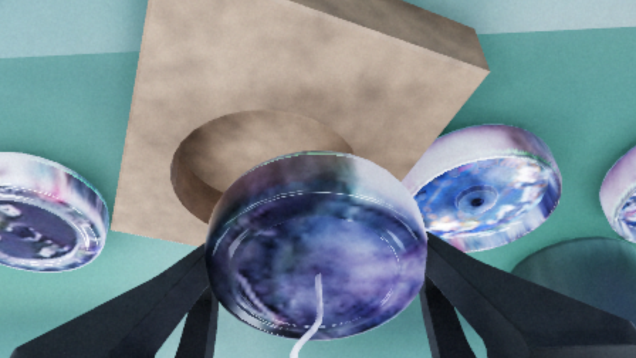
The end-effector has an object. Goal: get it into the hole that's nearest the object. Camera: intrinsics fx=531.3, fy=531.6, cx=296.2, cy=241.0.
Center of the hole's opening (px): (266, 183)
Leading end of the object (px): (314, 235)
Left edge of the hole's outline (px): (171, 184)
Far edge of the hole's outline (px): (269, 238)
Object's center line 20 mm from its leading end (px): (316, 284)
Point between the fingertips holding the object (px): (315, 254)
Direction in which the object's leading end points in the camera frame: [0.00, -0.69, 0.73]
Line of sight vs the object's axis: 43°
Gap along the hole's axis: 32 mm
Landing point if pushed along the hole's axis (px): (311, 159)

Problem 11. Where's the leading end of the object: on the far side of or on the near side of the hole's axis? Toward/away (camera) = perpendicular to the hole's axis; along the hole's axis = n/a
Near side

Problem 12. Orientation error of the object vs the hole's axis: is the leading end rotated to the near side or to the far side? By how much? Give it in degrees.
11° to the far side

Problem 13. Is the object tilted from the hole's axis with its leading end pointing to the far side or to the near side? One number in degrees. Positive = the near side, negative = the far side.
-11

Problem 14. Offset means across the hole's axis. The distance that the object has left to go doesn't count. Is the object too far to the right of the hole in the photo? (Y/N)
Y

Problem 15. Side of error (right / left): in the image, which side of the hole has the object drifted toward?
Right
